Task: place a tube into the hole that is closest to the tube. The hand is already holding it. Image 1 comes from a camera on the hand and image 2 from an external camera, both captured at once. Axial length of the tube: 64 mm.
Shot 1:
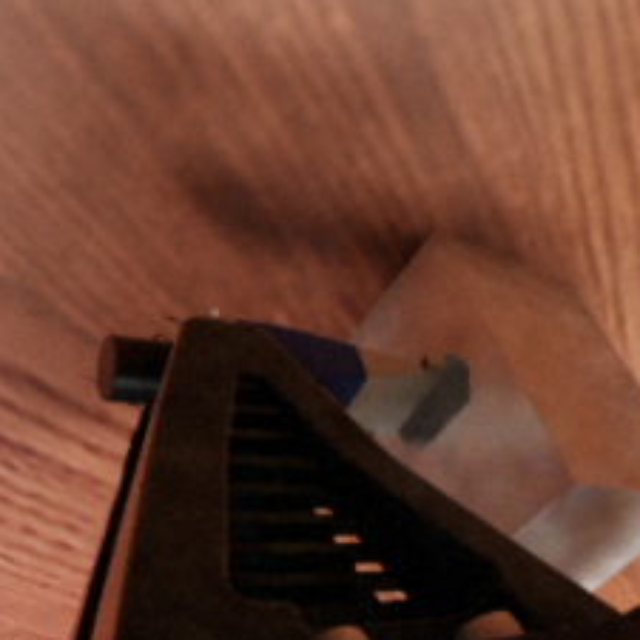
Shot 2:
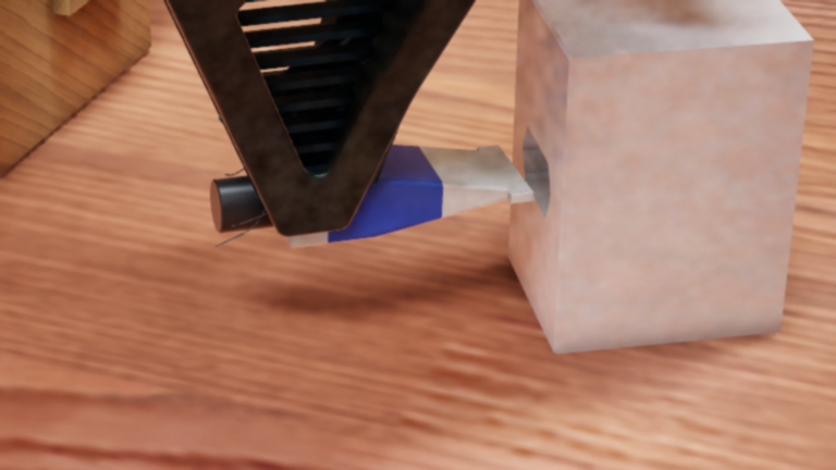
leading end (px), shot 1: [418, 398]
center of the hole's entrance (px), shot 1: [432, 403]
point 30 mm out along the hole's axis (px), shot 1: [312, 378]
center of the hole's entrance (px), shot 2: [536, 171]
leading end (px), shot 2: [515, 172]
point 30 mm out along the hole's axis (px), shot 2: [395, 183]
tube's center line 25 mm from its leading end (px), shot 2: [401, 185]
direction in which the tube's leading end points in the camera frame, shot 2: [0.95, -0.11, 0.28]
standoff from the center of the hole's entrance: 4.3 mm
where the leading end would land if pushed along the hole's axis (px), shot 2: [535, 170]
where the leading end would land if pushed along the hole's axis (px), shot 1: [433, 401]

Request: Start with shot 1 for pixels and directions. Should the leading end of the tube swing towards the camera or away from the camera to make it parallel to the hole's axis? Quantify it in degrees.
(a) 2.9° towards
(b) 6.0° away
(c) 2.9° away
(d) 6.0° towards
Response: c

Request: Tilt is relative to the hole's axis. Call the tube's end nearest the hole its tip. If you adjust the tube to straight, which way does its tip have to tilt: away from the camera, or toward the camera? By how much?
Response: Away from the camera, 2.9 degrees

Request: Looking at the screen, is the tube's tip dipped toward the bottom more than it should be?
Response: No

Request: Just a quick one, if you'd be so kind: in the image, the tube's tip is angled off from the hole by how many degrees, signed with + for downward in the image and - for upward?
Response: -5.0°
